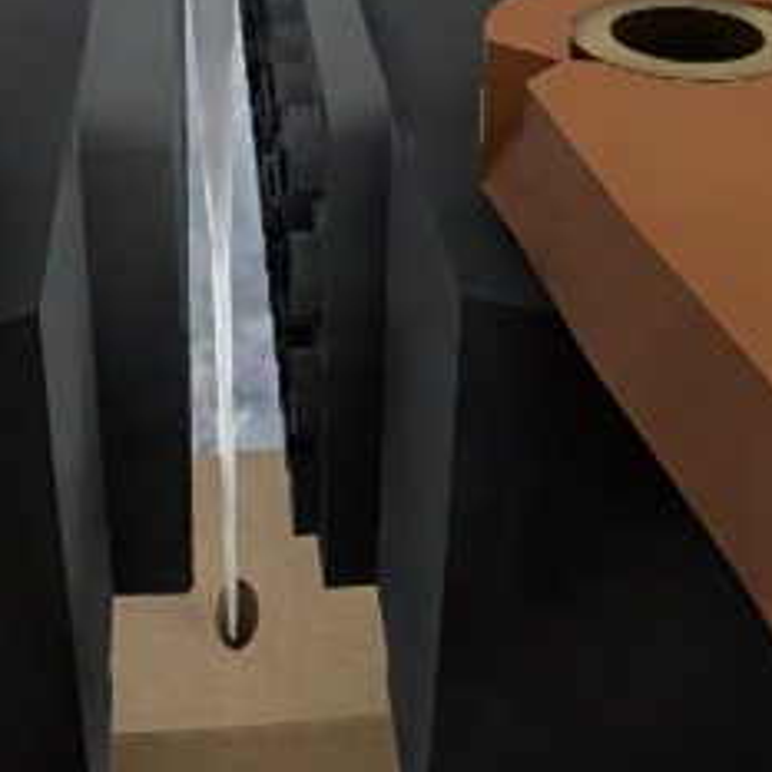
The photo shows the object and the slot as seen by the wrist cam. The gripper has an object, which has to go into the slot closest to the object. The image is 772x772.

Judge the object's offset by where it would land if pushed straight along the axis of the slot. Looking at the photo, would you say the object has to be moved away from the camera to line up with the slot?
Yes
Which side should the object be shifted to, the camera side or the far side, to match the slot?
The far side, 2.9 mm.
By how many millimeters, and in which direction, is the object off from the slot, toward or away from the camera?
2.9 mm toward the camera
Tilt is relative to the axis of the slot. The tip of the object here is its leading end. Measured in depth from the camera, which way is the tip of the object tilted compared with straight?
Toward the camera
